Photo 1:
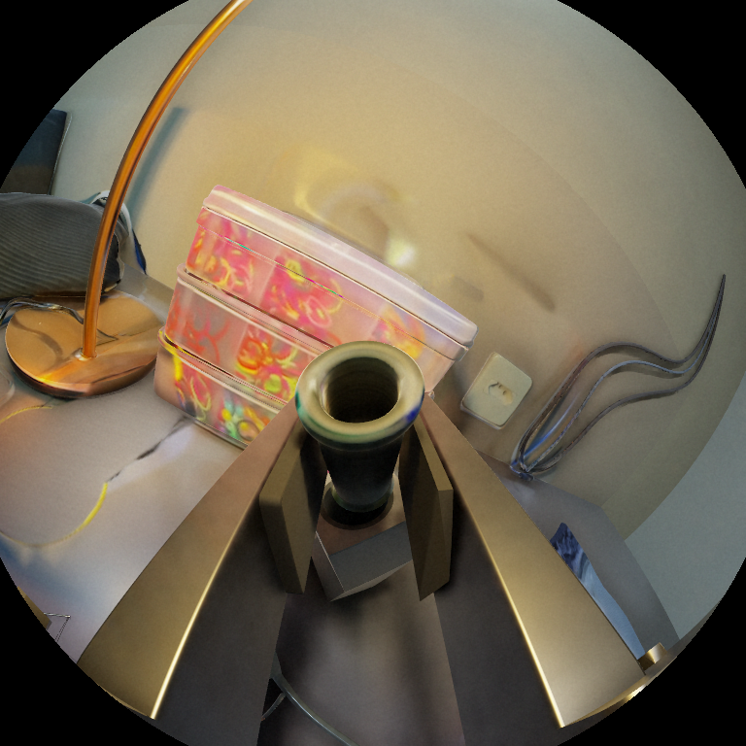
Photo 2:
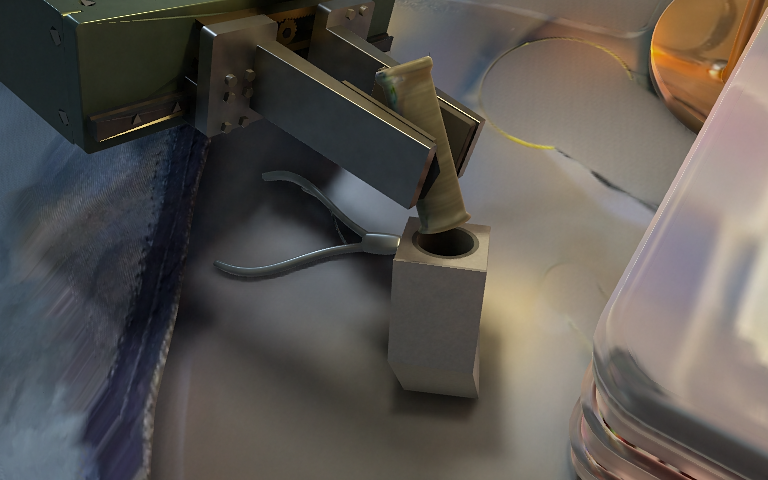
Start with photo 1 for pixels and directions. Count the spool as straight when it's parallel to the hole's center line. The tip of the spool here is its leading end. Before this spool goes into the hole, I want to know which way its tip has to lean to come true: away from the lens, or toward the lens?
Toward the lens
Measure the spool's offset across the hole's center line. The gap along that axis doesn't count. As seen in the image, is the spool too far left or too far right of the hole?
Too far right
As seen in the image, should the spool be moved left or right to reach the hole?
Left
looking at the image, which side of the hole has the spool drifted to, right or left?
right
